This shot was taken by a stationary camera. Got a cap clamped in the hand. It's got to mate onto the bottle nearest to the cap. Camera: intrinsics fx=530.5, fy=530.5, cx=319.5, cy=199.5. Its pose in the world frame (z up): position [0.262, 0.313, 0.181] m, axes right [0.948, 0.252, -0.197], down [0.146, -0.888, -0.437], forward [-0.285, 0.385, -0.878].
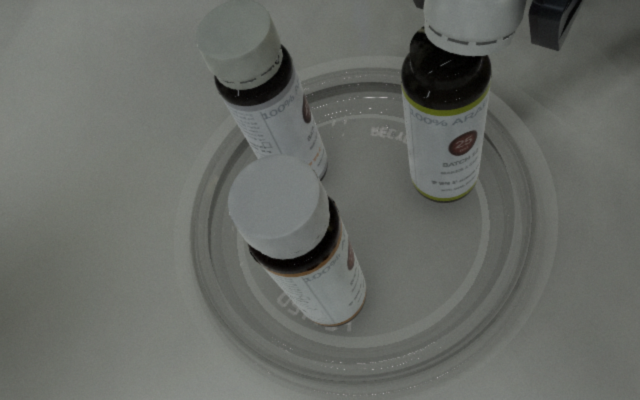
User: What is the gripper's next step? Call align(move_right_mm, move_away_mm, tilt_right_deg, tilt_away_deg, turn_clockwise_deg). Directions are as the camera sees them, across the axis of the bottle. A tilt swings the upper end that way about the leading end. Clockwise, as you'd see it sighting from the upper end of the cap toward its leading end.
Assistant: align(-5.3, 3.5, -6, -15, 0)
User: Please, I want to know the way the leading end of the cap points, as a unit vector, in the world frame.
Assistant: [-0.08, -0.27, -0.96]
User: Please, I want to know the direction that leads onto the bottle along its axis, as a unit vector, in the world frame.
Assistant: [0.00, 0.00, -1.00]
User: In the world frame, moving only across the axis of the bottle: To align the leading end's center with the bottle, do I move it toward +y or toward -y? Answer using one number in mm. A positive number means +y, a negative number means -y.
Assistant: +2.9
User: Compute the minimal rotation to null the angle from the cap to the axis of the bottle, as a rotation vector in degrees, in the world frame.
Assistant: [15, -5, 0]
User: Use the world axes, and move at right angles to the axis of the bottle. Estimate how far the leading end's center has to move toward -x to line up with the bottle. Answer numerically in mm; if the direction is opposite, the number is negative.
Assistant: +5.6
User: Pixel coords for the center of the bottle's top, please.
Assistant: [445, 45]
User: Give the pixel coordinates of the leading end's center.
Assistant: [468, 30]
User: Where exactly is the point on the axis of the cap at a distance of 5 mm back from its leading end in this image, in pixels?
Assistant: [472, 11]
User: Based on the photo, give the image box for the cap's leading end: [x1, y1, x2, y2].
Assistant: [424, 7, 514, 56]
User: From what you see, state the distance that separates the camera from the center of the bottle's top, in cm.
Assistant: 14.4 cm
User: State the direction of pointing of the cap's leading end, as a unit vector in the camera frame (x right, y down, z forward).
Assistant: [0.04, 0.64, 0.76]
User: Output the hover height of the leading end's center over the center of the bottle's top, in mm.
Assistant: 8.9 mm
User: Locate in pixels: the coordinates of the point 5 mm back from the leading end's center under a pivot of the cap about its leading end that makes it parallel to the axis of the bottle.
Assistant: [469, 14]
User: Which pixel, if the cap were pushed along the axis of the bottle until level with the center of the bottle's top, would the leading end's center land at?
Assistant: [466, 56]
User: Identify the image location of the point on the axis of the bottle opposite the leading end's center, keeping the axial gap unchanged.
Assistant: [446, 20]
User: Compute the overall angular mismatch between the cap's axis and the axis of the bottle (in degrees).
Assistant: 16°
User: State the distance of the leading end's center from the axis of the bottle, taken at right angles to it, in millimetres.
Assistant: 6.3 mm
